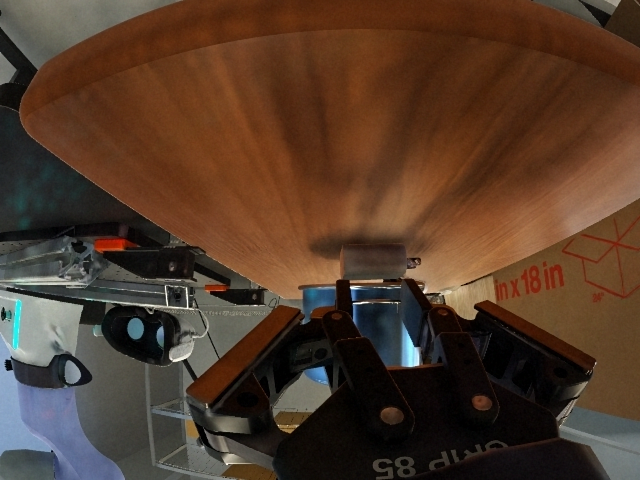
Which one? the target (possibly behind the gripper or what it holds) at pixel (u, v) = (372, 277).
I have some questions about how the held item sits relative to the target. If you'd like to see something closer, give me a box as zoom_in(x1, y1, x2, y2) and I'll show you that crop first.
zoom_in(250, 210, 430, 390)
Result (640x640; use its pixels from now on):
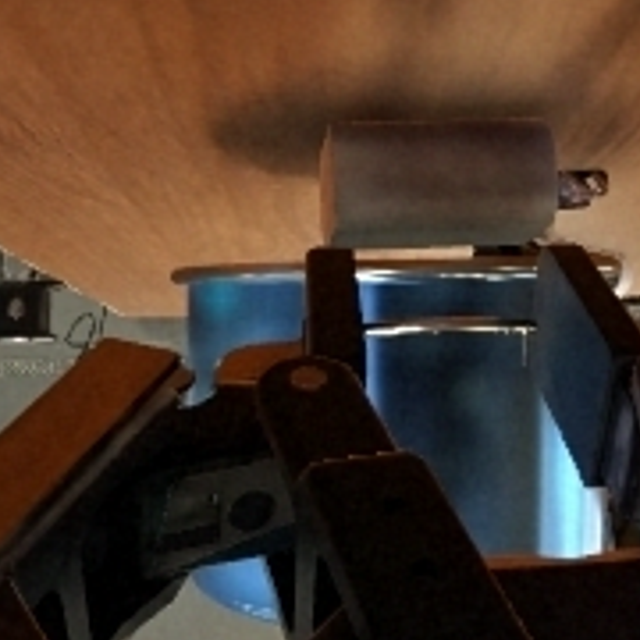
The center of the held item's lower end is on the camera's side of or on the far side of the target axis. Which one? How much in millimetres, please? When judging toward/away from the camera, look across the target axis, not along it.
Unclear from this view: probably between 6.0 mm to the camera's side and 14.0 mm to the far side. A closer look or another angle would help.
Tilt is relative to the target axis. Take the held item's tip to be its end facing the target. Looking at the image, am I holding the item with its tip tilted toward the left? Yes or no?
No
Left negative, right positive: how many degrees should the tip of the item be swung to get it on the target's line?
-2.0°
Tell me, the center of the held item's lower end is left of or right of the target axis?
Left
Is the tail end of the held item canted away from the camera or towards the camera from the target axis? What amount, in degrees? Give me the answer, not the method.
5.7° away
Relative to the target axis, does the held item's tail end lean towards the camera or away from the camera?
Away
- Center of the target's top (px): (435, 240)
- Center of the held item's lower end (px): (396, 268)
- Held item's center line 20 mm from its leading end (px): (397, 360)
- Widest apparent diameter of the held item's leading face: 452 px
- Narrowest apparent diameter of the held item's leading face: 17 px
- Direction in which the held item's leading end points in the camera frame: [0.00, -0.98, 0.19]
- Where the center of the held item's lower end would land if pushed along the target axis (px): (394, 241)
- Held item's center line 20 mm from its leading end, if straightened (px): (400, 360)
